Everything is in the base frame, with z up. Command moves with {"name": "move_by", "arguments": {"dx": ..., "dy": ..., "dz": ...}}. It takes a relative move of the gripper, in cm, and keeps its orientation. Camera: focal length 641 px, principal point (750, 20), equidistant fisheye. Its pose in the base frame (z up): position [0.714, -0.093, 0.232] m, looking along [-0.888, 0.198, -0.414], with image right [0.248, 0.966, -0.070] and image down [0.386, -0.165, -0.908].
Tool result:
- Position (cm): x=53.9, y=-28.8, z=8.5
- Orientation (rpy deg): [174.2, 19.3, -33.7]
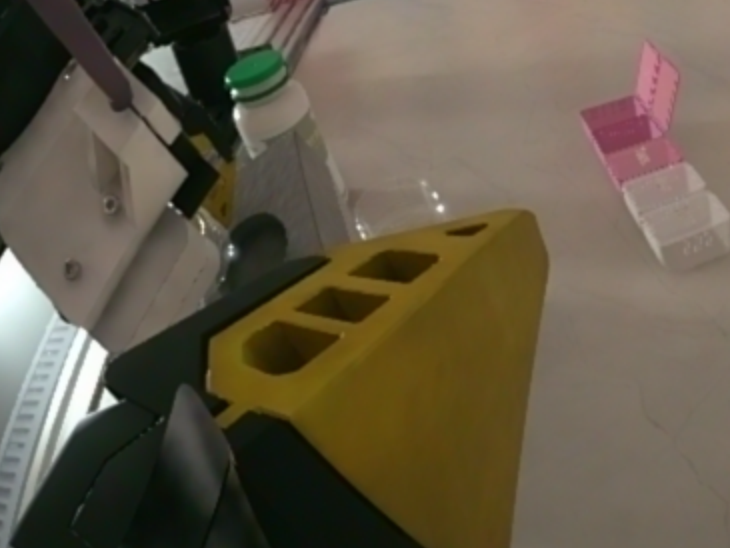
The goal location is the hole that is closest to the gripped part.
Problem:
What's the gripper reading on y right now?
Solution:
-28.8 cm
